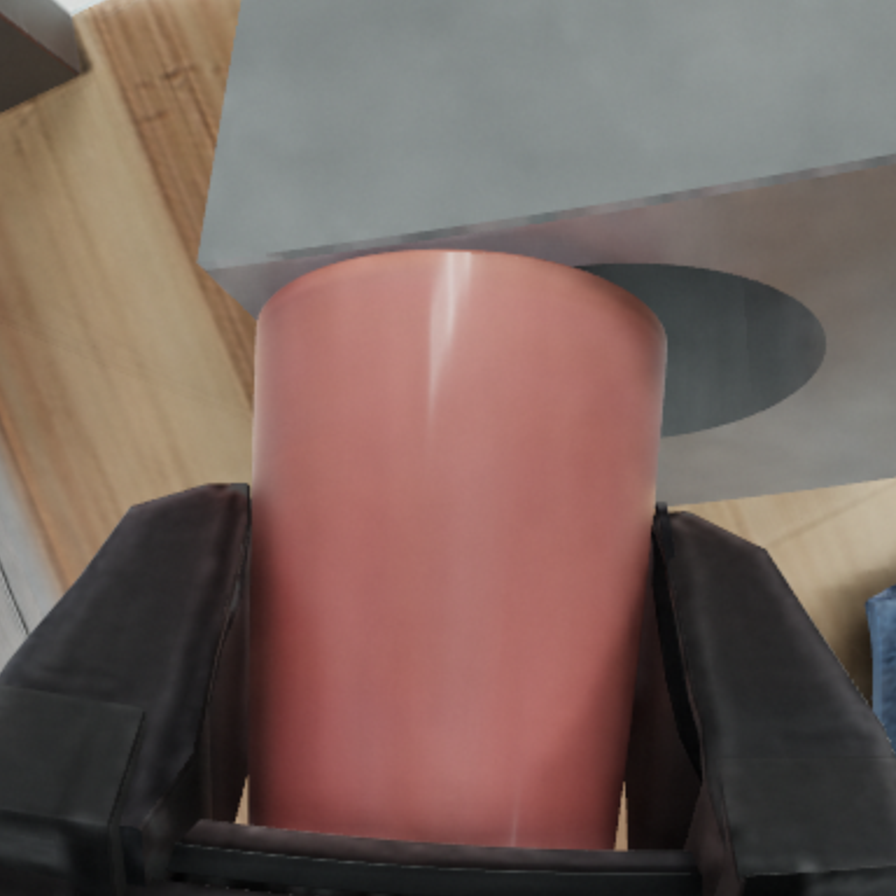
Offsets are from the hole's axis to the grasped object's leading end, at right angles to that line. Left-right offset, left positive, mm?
16.4 mm
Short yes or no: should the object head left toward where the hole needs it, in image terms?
No
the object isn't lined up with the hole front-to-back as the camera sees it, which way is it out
forward, toward the camera
